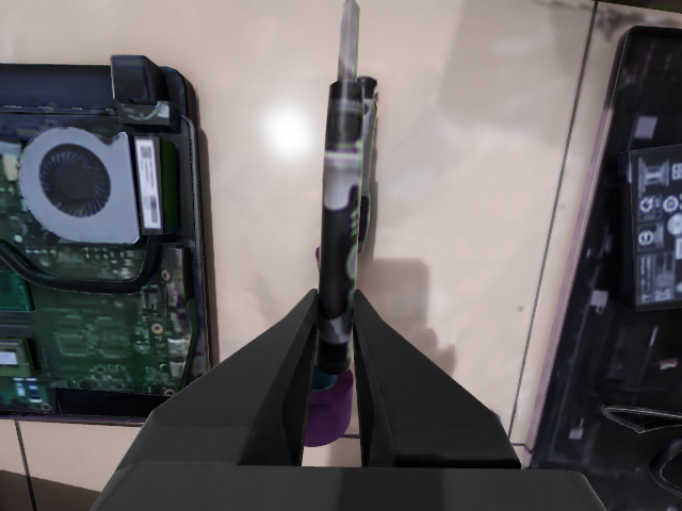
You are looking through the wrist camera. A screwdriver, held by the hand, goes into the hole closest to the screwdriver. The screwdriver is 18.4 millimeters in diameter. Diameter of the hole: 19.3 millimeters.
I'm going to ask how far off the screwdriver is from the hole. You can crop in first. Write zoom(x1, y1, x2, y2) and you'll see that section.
zoom(200, 200, 440, 440)
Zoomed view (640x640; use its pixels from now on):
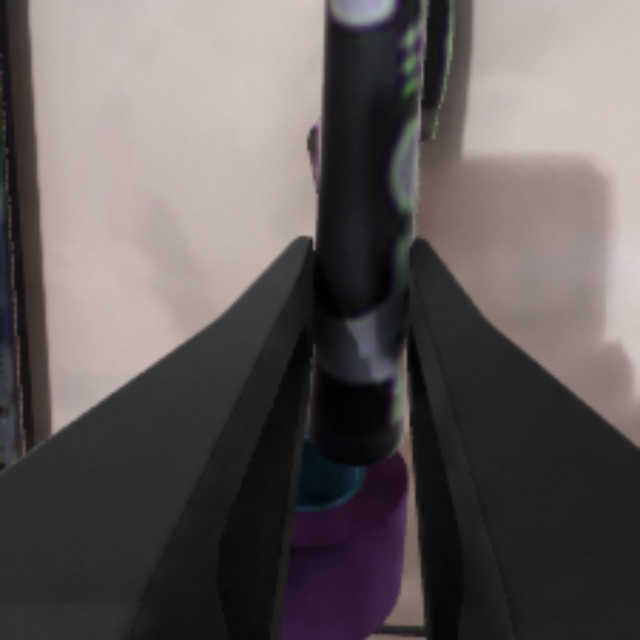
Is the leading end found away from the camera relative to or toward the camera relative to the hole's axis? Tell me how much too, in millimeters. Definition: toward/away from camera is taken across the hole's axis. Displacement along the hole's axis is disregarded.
Toward, 1 mm
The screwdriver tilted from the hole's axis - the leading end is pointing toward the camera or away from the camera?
Away
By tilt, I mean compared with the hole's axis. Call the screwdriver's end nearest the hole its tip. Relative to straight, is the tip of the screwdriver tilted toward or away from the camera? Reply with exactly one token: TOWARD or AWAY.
AWAY
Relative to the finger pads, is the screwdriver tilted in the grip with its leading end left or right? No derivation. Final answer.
Left
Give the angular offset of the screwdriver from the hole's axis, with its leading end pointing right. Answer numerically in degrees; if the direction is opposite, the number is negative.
+1
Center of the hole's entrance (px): [307, 469]
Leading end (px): [355, 434]
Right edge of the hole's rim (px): [359, 471]
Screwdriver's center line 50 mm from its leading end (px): [366, 185]
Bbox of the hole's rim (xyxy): [255, 438, 358, 506]
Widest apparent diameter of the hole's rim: 103 px
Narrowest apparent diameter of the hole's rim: 67 px
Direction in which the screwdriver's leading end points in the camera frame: [-0.05, 0.95, 0.32]
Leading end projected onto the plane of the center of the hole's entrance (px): [353, 474]
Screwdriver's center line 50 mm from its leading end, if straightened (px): [370, 172]
